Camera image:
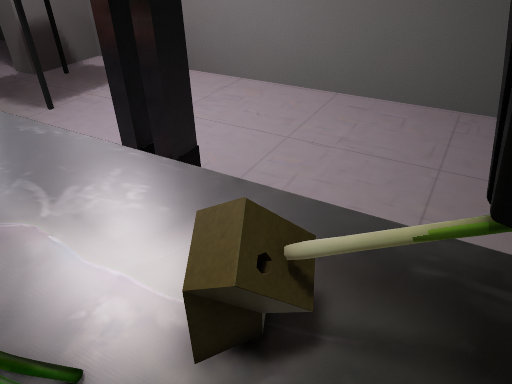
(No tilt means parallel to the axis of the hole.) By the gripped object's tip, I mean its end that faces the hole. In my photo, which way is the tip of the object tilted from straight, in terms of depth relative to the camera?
Toward the camera
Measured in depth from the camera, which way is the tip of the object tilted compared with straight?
Toward the camera
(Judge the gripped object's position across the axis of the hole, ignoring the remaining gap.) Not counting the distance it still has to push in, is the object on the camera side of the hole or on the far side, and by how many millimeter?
On the far side, 9 mm.
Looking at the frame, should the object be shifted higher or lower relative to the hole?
Lower
